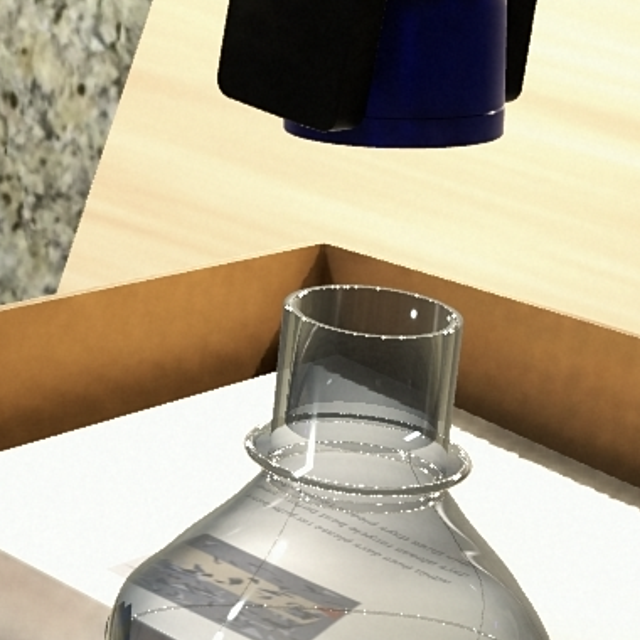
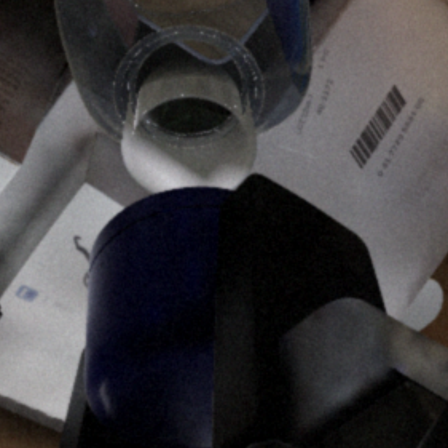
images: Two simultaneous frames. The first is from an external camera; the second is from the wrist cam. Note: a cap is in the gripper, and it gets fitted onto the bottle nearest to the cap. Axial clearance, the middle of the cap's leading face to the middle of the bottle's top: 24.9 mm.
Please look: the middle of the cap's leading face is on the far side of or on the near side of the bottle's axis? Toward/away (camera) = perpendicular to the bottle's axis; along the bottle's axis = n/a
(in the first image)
far side
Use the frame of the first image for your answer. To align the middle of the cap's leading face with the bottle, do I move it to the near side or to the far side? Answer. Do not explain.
near side
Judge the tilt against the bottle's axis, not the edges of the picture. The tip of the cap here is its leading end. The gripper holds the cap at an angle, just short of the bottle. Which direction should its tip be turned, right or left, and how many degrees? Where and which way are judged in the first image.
Left, 5 degrees
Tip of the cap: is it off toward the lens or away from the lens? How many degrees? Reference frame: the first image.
Toward the lens, 5°
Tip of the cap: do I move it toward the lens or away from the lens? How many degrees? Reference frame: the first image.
Away from the lens, 5°
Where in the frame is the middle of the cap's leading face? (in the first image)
(393, 131)
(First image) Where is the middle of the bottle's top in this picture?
(373, 311)
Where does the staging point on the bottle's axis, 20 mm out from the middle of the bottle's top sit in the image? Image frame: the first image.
(389, 173)
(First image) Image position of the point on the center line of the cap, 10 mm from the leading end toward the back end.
(395, 59)
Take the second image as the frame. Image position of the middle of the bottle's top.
(189, 149)
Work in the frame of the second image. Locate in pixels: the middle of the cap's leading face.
(191, 260)
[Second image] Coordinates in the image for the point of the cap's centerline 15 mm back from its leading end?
(201, 348)
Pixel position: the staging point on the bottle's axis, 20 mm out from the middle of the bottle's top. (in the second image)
(190, 219)
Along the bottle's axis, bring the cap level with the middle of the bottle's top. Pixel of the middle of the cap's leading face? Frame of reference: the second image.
(190, 167)
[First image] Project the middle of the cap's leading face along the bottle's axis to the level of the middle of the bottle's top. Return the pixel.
(374, 303)
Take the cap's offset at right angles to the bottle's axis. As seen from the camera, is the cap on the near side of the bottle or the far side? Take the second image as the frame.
far
